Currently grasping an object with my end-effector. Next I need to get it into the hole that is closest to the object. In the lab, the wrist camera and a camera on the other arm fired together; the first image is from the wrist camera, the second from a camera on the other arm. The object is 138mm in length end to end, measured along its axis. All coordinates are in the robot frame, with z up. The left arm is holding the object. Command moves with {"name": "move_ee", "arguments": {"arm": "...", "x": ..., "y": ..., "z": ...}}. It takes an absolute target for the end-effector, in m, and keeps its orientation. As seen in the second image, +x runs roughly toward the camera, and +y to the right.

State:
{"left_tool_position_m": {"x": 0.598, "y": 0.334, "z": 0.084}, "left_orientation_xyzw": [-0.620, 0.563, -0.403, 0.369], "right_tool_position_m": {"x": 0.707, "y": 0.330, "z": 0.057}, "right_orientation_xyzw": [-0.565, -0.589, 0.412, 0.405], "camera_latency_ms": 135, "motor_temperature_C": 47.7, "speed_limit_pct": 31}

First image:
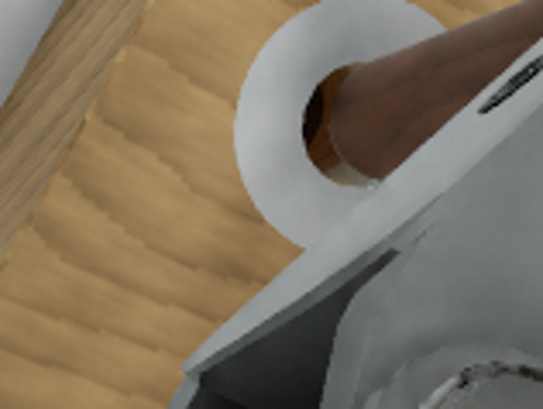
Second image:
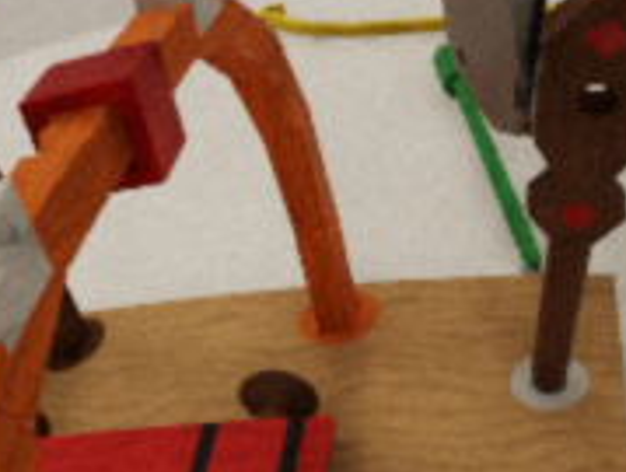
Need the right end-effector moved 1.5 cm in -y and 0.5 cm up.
{"name": "move_ee", "arguments": {"arm": "right", "x": 0.707, "y": 0.315, "z": 0.062}}
